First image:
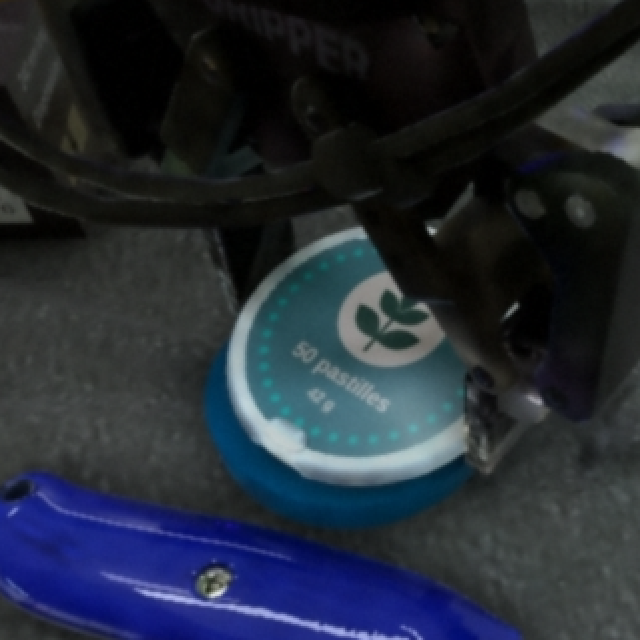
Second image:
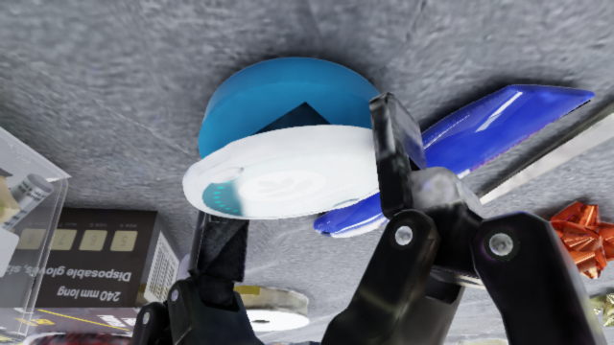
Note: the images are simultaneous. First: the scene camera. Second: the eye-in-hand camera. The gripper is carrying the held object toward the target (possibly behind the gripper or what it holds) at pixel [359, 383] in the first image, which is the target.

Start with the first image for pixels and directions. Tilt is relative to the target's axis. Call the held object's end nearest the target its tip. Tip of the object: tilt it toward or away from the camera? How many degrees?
Toward, 10°
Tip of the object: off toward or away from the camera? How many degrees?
Away, 10°
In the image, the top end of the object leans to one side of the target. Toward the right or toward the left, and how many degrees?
Toward the left, 13°
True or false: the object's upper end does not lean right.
true
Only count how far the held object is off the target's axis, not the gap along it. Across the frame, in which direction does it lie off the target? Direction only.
right
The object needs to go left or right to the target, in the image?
Left
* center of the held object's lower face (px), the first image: (380, 348)
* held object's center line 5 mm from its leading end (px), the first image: (375, 339)
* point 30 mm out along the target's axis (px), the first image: (353, 310)
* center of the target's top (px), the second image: (297, 158)
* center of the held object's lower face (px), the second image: (295, 177)
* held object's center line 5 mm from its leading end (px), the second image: (297, 190)
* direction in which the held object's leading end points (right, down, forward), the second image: [-0.15, -0.92, 0.36]
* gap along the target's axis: 14 mm
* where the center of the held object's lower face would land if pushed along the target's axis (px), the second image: (296, 148)
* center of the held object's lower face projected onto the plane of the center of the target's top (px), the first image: (381, 379)
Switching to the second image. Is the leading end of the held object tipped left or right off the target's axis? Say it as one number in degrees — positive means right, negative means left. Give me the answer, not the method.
-9
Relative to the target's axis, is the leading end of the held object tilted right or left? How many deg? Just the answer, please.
9° left
